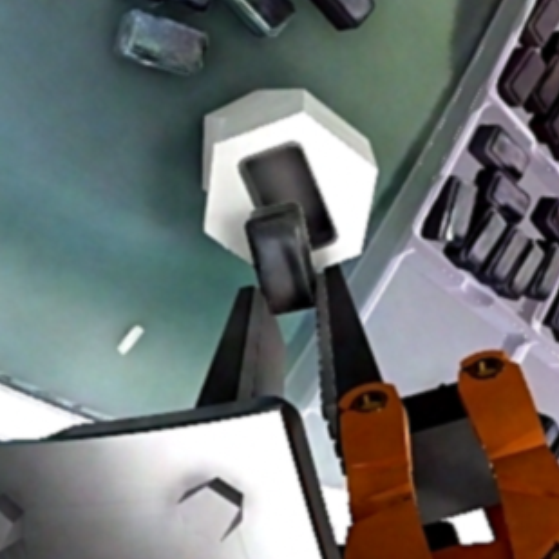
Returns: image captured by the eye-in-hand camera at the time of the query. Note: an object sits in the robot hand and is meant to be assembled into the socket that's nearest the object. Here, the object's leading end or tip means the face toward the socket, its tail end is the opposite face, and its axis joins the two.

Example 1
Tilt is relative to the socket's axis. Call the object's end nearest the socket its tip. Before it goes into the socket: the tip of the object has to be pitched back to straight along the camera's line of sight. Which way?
Toward the lens

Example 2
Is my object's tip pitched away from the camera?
Yes.

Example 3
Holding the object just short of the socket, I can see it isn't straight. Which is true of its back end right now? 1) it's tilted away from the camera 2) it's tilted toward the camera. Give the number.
2

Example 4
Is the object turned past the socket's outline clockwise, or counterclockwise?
clockwise

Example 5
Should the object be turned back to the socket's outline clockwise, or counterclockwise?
counterclockwise

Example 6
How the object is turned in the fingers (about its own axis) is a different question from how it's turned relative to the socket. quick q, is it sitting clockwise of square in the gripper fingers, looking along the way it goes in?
yes

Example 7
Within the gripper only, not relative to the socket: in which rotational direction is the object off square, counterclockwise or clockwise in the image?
Clockwise

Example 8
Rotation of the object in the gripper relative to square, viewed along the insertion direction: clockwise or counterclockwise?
Clockwise

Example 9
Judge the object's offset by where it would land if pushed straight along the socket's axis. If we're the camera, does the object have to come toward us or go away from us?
toward us

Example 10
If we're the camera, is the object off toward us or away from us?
away from us

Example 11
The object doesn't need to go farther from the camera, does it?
No, it doesn't.
